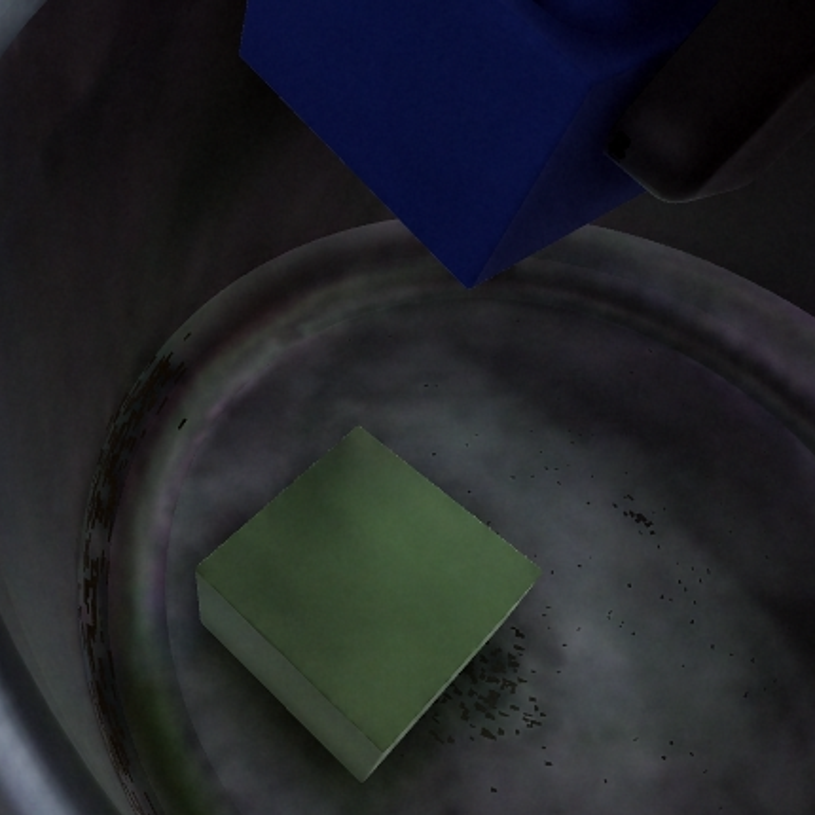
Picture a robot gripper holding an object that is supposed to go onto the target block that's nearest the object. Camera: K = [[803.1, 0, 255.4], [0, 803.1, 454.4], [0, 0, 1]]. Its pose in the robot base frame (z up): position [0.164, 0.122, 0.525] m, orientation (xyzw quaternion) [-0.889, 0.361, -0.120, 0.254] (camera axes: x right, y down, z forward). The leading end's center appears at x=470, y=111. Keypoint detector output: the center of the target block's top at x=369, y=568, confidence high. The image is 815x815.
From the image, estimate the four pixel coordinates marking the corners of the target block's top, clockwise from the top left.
x=191, y=566, x=358, y=422, x=546, y=571, x=383, y=754
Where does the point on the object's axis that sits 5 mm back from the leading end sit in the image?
x=492, y=63
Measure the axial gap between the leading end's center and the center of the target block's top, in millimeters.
47.7 mm
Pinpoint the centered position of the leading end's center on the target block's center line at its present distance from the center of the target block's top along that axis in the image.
x=463, y=308
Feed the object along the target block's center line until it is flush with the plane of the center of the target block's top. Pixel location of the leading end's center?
x=385, y=410
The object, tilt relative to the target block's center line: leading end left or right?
Left
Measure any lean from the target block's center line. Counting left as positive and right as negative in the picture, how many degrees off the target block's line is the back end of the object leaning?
-8°
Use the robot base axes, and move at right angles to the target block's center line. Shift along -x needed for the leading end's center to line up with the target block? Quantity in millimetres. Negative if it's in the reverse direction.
20.4
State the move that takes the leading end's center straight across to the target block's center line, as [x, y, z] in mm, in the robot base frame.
[-20.4, -14.7, 0.0]
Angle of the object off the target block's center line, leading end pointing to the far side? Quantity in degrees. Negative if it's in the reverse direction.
1
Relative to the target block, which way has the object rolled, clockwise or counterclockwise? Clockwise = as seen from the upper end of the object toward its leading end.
Clockwise
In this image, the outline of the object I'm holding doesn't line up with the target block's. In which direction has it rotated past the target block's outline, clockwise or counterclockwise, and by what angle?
Clockwise, 8°.
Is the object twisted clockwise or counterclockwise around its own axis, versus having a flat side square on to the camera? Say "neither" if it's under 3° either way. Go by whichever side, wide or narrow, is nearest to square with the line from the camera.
Clockwise
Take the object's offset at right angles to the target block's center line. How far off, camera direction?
24.8 mm too far from the camera.
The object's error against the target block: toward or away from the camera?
Away
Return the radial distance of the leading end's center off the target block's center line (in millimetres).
25.1 mm
